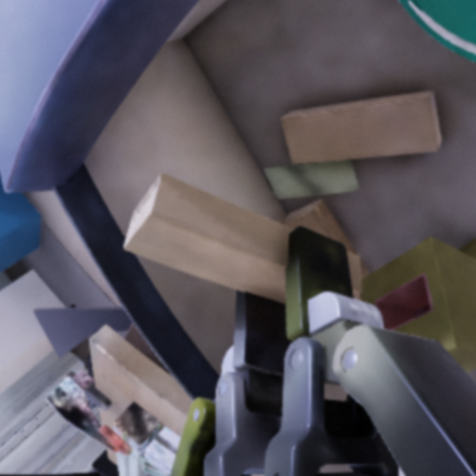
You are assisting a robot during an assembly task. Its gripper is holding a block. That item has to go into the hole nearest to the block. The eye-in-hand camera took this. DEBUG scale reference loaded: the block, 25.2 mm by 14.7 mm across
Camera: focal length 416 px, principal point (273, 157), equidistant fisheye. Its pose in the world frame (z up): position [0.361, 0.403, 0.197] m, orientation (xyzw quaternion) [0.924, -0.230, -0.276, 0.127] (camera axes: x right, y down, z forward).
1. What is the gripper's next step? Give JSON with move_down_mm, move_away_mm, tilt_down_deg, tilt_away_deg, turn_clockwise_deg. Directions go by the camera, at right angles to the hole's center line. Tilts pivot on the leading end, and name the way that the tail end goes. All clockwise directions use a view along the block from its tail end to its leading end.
{"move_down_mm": -0.5, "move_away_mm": -4.9, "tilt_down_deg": 0, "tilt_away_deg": -1, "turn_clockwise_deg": -4}
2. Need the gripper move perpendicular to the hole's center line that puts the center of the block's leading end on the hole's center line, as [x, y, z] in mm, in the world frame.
[4.4, -0.2, 2.1]
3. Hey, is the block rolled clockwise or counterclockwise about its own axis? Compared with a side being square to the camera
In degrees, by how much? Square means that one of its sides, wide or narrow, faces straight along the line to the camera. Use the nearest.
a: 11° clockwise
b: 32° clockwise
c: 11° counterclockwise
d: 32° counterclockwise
d
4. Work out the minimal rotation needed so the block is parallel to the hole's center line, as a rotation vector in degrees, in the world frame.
[0, 1, -1]
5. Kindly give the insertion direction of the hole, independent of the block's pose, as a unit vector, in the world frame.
[0.23, -0.80, -0.55]
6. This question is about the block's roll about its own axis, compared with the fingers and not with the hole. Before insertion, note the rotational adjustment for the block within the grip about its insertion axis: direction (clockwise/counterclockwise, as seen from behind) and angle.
Counterclockwise, 6°
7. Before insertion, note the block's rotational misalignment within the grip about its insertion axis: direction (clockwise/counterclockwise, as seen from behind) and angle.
Clockwise, 6°
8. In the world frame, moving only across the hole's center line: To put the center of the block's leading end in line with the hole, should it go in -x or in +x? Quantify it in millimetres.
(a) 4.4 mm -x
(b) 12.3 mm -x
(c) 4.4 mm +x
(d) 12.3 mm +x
c
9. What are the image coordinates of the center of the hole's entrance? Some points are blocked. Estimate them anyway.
(402, 305)
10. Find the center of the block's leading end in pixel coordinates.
(337, 285)
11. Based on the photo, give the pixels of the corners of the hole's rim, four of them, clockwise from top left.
(376, 300), (423, 275), (430, 309), (381, 333)
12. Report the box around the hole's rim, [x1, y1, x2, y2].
[376, 275, 430, 333]
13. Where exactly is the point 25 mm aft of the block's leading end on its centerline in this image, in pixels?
(281, 266)
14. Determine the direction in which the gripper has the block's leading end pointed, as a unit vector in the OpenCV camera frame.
[0.83, 0.41, 0.39]
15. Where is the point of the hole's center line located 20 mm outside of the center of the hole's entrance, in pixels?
(368, 294)
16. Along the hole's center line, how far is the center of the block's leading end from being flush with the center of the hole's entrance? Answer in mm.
31.7 mm
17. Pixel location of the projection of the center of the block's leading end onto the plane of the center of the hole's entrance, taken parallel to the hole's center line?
(393, 303)
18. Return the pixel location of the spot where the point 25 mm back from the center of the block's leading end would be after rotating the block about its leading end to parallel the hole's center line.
(282, 267)
